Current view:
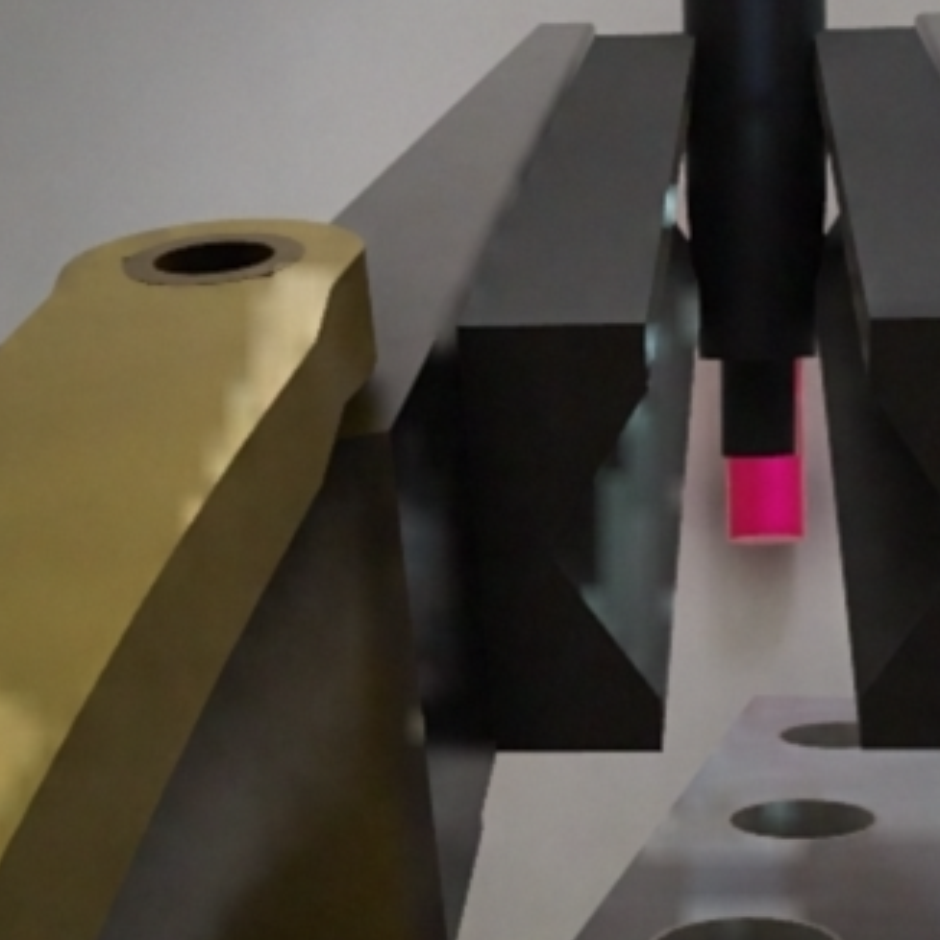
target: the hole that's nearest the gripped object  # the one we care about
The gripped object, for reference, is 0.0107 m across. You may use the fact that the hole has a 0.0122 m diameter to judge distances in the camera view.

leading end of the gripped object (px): (759,455)
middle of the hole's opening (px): (802,818)
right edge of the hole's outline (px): (876,817)
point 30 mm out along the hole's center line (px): (794,462)
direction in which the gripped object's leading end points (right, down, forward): [0.02, 0.99, 0.15]
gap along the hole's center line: 31.1 mm
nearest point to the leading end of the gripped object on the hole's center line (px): (794,448)
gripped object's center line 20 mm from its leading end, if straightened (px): (752,193)
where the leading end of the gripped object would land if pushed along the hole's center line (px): (768,844)
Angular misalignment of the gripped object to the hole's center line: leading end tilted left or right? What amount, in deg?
1 degree left
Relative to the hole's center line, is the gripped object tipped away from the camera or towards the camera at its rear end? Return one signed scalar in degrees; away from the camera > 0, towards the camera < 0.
-2
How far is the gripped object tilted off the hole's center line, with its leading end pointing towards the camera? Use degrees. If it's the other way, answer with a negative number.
-2
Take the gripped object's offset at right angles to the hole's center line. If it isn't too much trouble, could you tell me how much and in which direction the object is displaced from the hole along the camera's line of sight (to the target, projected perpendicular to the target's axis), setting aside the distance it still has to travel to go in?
7.4 mm toward the camera
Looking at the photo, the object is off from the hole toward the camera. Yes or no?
Yes
